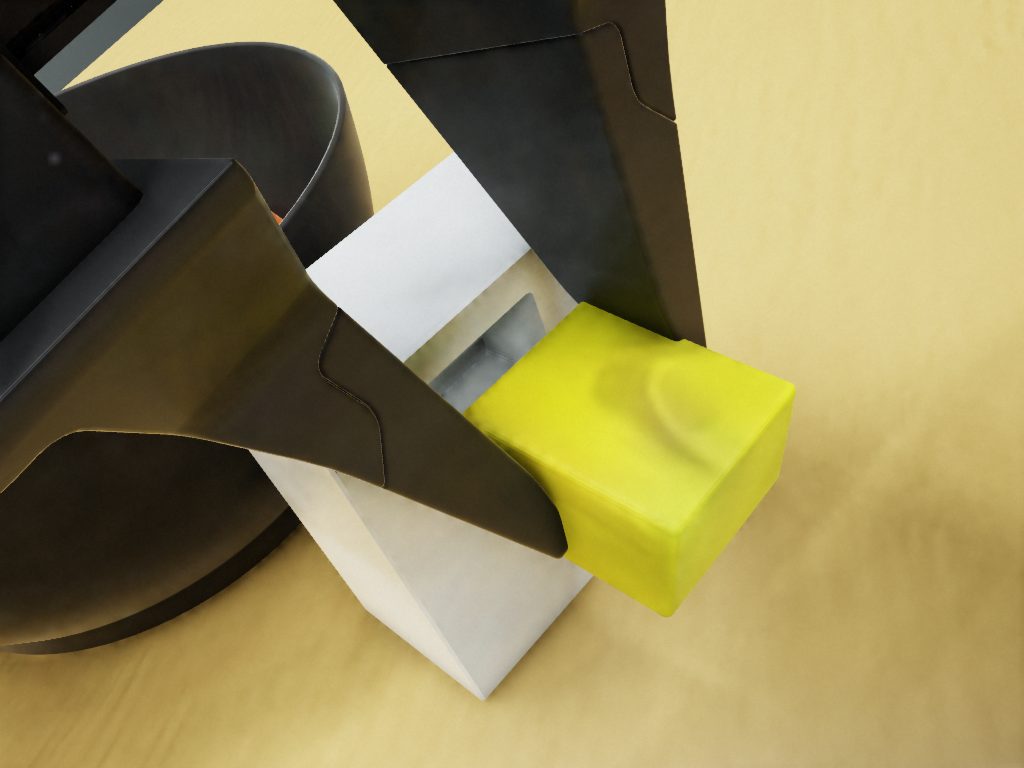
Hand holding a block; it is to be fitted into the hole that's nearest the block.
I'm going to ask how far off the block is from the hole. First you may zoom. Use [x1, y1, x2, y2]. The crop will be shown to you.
[280, 120, 830, 670]
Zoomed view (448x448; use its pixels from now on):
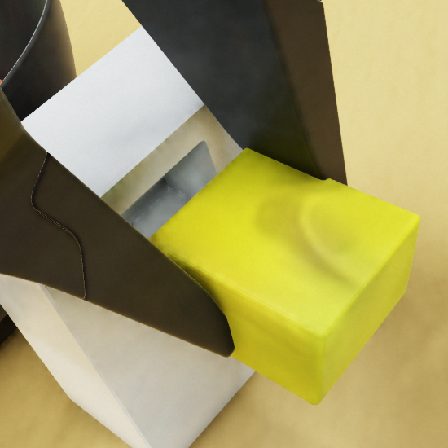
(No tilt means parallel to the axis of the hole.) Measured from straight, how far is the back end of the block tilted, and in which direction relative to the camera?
11°, away from the camera
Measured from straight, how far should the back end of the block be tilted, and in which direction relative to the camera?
11°, toward the camera
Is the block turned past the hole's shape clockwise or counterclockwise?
clockwise
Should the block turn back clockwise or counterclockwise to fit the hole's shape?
counterclockwise
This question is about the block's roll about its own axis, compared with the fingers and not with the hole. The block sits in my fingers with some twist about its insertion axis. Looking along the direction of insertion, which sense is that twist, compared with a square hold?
Clockwise
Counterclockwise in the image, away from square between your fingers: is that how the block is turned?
No
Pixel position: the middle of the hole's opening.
(167, 225)
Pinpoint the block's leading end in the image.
(202, 225)
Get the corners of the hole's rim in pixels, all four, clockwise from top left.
(91, 242), (204, 138), (232, 211), (131, 312)
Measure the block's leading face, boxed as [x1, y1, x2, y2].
[139, 140, 253, 311]
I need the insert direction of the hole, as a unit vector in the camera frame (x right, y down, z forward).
[-0.68, -0.29, 0.67]
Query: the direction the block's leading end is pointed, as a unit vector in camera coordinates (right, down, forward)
[-0.77, -0.39, 0.51]
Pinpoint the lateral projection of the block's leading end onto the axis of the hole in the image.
(207, 243)
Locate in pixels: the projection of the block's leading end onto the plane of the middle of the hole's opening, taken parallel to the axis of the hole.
(162, 207)
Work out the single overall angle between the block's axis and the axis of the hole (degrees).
12
